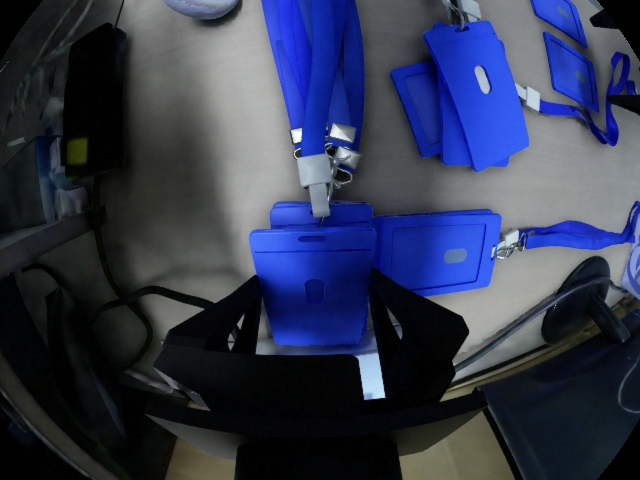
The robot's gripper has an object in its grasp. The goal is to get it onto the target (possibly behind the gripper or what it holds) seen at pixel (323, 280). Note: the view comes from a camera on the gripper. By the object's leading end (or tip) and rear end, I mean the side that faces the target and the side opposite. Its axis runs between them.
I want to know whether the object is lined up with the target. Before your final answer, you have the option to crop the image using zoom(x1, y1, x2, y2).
zoom(170, 130, 490, 450)
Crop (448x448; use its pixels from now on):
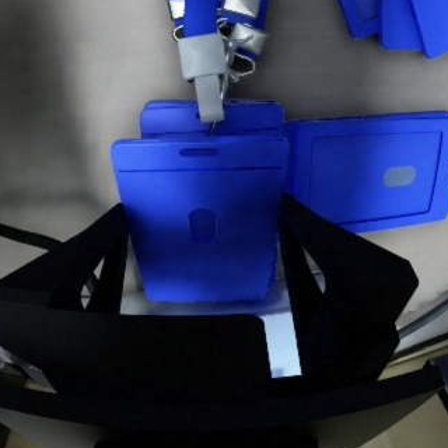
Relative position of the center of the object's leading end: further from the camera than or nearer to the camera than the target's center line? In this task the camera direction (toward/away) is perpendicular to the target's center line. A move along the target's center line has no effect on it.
further
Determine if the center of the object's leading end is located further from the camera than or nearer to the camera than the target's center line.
further
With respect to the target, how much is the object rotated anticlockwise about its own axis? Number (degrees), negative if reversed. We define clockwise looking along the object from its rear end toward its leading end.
-1
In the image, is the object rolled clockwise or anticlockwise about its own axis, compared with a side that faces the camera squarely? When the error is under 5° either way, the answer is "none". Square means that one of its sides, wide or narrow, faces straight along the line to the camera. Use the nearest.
none
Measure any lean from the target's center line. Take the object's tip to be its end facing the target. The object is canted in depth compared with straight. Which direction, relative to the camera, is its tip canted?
Toward the camera
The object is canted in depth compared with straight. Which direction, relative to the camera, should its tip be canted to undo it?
Away from the camera
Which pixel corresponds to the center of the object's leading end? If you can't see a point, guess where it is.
(203, 234)
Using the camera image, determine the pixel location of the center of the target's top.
(215, 210)
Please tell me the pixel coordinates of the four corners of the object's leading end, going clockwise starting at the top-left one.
(110, 138), (289, 134), (264, 293), (148, 295)
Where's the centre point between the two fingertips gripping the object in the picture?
(202, 209)
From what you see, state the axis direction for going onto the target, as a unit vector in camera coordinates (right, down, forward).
[-0.02, -0.32, 0.95]
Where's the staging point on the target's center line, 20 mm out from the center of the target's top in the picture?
(216, 230)
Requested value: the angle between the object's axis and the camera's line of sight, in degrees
48°
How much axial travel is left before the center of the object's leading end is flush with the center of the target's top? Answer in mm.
19 mm
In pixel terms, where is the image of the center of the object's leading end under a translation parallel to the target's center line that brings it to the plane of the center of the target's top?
(202, 215)
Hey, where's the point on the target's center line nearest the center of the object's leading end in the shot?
(216, 229)
